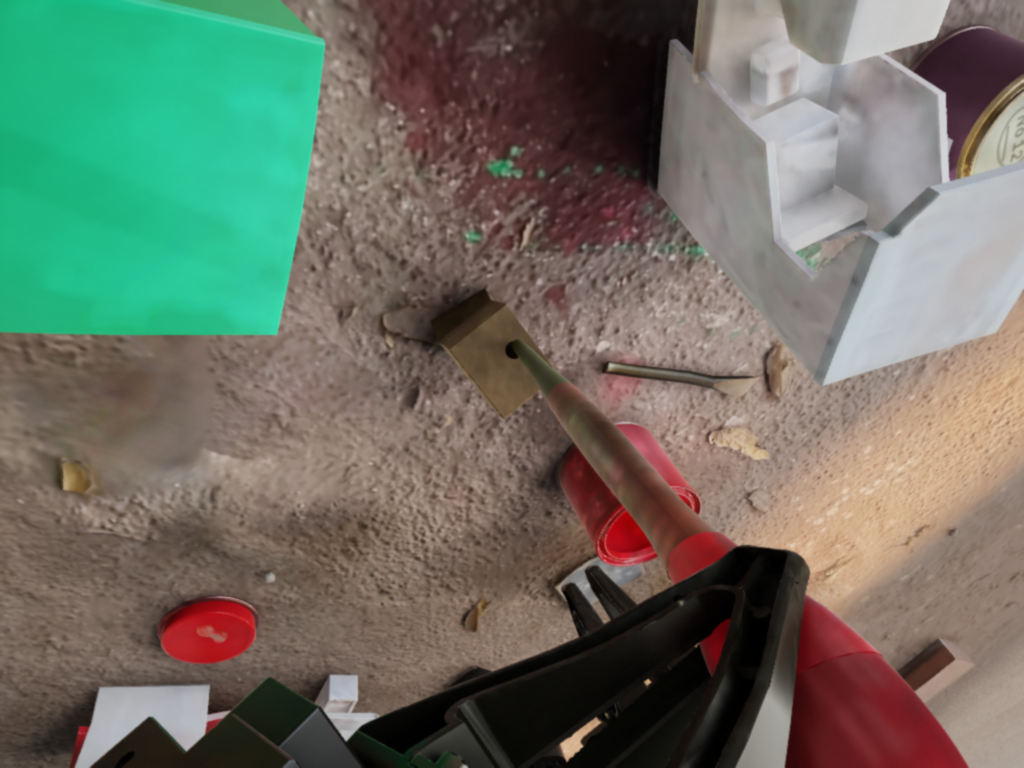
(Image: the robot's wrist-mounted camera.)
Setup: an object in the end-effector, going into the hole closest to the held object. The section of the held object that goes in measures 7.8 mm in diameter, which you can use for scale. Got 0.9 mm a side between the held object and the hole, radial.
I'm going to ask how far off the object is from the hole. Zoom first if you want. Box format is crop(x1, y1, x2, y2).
crop(470, 280, 570, 380)
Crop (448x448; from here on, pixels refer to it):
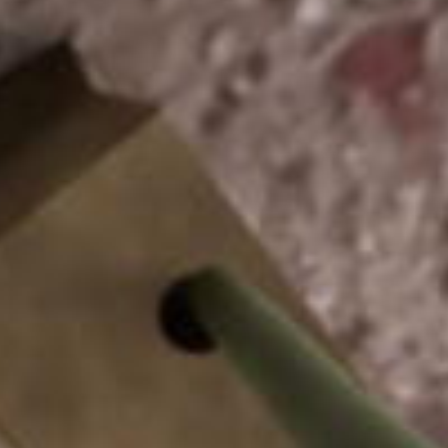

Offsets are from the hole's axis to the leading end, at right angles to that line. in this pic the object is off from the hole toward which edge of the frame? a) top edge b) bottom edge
a

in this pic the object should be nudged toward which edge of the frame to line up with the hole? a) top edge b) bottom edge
b

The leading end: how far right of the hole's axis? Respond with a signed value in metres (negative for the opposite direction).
0.0001

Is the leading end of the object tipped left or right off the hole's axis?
Right

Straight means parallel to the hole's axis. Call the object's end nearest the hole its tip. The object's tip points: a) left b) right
b

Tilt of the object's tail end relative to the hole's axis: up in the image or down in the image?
Down

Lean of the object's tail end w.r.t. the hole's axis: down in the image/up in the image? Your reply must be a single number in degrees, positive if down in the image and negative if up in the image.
5
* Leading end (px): x=206, y=279
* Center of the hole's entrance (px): x=198, y=313
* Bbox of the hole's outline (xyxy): [158, 272, 237, 354]
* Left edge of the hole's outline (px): x=158, y=314
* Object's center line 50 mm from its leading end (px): x=283, y=370
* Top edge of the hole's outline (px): x=198, y=272
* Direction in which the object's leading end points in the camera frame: [-0.15, -0.24, 0.96]

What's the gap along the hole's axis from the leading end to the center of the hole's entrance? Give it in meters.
Unclear when looking along the axis: about 0.0000 to 0.0170 m. A look from the side would settle it.
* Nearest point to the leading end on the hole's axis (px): x=205, y=317
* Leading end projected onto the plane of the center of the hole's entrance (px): x=198, y=276
